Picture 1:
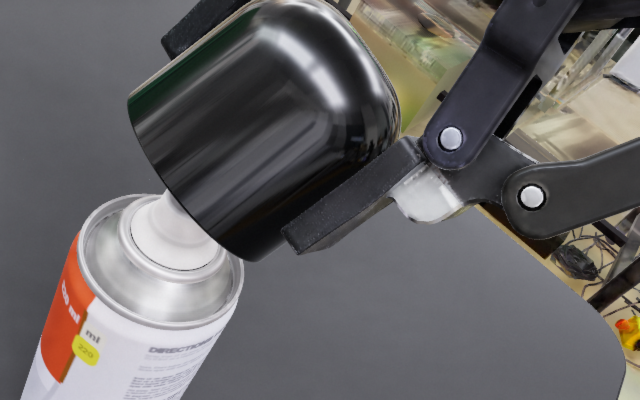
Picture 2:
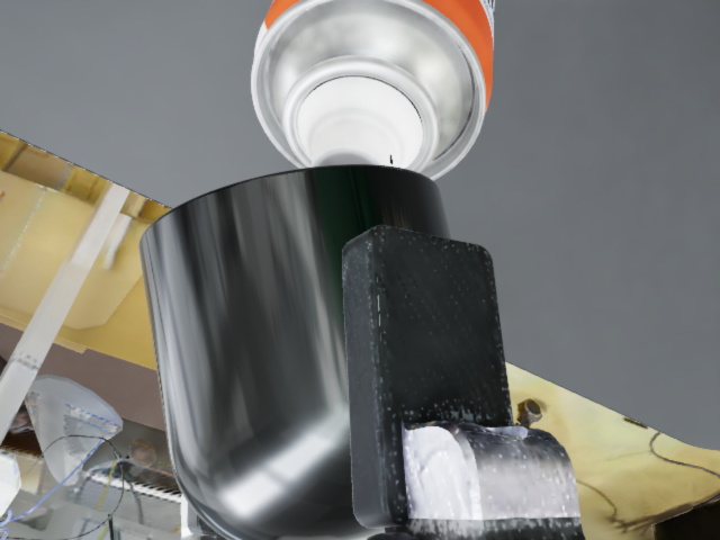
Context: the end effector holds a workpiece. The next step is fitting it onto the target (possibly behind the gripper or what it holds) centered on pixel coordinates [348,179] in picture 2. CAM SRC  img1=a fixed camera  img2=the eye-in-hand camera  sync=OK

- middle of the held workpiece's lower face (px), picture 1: x=200, y=176
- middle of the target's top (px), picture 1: x=191, y=199
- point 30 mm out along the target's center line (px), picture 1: x=230, y=118
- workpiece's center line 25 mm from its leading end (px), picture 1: x=279, y=118
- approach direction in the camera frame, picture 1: [-0.44, 0.68, 0.59]
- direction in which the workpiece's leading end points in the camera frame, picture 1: [-0.81, 0.57, 0.16]
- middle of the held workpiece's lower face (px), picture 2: x=294, y=228
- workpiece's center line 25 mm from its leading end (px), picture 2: x=321, y=368
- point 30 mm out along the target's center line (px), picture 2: x=320, y=300
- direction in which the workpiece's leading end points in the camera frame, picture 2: [-0.21, -0.95, 0.24]
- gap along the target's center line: 15.1 mm
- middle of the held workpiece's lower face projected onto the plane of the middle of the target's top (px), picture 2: x=310, y=173
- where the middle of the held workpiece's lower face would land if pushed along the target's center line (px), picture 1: x=182, y=215
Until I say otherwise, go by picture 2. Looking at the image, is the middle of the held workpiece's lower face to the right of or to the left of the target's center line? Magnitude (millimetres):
left, 7.3 mm
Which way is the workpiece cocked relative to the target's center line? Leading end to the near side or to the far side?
near side
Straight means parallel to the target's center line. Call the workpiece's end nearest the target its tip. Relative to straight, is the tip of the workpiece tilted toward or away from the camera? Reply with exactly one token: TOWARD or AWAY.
TOWARD
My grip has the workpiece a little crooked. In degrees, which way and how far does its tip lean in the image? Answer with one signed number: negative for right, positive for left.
24.8°
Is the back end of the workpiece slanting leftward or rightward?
It slants rightward.
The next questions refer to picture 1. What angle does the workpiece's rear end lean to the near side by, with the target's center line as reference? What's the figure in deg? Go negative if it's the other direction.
-21.6
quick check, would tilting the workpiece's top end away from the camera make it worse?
yes
